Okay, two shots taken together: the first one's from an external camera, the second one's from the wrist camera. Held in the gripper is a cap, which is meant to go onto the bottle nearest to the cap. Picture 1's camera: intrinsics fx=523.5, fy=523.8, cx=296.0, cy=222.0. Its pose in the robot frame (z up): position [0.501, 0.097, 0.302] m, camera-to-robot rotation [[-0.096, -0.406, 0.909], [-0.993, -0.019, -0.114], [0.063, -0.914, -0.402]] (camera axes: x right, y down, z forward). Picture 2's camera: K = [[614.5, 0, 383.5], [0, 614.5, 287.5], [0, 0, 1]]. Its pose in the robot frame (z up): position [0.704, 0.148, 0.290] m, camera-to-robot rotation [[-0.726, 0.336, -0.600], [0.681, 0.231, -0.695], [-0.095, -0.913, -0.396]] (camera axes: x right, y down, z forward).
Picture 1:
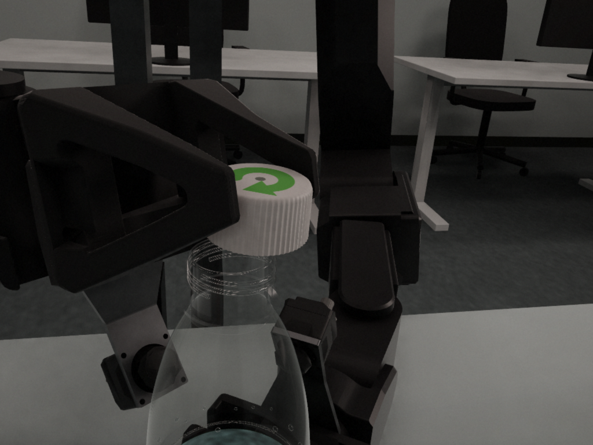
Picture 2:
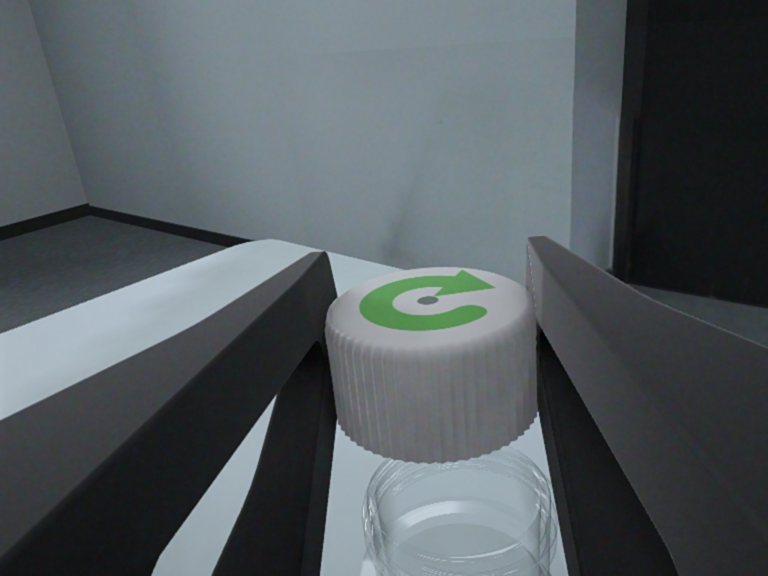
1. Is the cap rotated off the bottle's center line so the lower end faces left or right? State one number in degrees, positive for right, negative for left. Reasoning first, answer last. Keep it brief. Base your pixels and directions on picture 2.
Lower end at [435, 399]
10 mm back along its center line: [431, 342]
If it were straight, that would be at [431, 343]
The difference has a component of 0.3 px left
At about 6.66 px/mm, that's 0.3 / 6.66 = 0.0 mm
Its top leans asin(0.0 / 10) = 0° that way
Final answer: 0
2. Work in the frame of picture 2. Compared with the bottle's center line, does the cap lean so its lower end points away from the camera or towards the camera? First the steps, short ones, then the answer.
If it were straight, the cap would be seen about 56° from end-on
It's seen about 58° from end-on
Its top leans 58 - 56 = 2° away from the camera, so its lower end points towards the camera
Final answer: Towards
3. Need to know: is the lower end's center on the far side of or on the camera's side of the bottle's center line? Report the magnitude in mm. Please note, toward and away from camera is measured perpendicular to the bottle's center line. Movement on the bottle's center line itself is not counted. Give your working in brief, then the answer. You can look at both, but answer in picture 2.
Picture 2: lower end at [435, 399], bottle at [456, 488]
Picture 1: lower end at [256, 231], bottle at [231, 253]
Let g be the gap along the axis, d the offset away from picture 2's camera, and s the offset to the right in picture 2
s ≈ -2.2 mm
In picture 2 it looks 13.3 mm out along the axis: 0.75 g + 0.67 d + 0.01 s = 13.3
In picture 1 it looks 6.8 mm out along the axis: 0.89 g - 0.33 d - 0.32 s = 6.8
Solving: g = 10.1 mm, d = 8.6 mm
Final answer: 8.6 mm to the far side
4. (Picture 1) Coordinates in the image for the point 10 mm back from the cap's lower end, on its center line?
[258, 201]
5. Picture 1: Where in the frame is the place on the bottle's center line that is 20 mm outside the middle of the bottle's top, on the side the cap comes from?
[232, 195]
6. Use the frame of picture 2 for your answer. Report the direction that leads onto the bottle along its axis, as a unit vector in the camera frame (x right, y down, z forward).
[0.09, 0.91, 0.40]
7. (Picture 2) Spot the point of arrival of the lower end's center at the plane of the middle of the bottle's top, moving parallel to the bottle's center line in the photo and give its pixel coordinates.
[439, 452]
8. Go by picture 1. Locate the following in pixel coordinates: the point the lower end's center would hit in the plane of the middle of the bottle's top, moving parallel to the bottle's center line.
[255, 260]
